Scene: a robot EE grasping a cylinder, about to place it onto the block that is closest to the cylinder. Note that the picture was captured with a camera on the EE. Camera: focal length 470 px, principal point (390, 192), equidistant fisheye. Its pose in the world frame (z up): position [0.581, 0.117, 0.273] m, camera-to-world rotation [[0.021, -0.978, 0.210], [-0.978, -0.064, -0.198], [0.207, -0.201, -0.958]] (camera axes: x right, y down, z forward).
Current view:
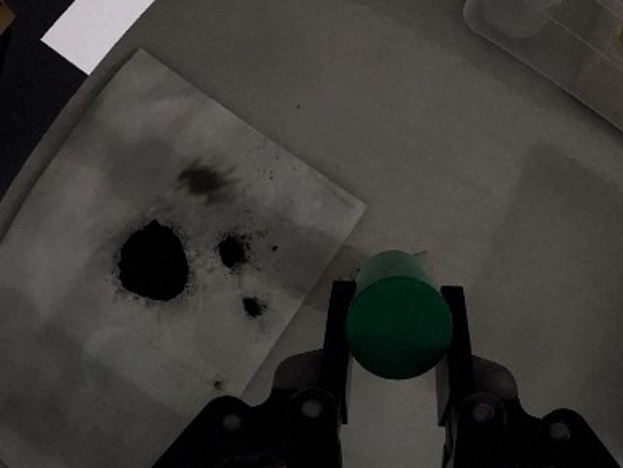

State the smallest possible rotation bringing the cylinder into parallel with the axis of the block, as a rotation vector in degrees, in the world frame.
[10, 13, 0]
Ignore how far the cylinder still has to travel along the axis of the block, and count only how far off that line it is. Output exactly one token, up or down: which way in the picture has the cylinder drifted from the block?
up
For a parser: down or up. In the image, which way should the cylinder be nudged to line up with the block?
down
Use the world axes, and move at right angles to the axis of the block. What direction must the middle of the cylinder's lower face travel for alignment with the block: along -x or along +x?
-x
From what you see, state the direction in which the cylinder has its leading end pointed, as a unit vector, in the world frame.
[0.22, -0.17, -0.96]
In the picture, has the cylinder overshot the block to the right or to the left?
It has overshot to the left.
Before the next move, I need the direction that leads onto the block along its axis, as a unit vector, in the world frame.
[0.00, 0.00, -1.00]
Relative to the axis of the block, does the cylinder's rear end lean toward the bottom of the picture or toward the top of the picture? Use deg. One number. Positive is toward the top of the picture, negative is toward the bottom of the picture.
-12
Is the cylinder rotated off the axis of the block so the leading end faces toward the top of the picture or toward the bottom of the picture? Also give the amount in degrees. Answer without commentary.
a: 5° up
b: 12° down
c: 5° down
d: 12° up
d
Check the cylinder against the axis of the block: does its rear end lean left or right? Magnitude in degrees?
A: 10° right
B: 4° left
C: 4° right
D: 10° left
D
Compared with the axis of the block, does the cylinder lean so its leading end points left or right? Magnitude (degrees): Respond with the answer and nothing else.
10° right
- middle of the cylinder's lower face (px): (392, 286)
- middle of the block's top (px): (402, 295)
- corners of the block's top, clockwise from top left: (356, 268), (427, 250), (446, 320), (376, 341)
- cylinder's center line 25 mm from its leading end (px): (394, 302)
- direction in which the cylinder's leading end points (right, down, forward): [-0.03, -0.01, 1.00]
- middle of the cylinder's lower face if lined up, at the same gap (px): (405, 295)
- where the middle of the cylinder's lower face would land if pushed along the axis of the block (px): (389, 286)
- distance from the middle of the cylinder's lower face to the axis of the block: 6.3 mm
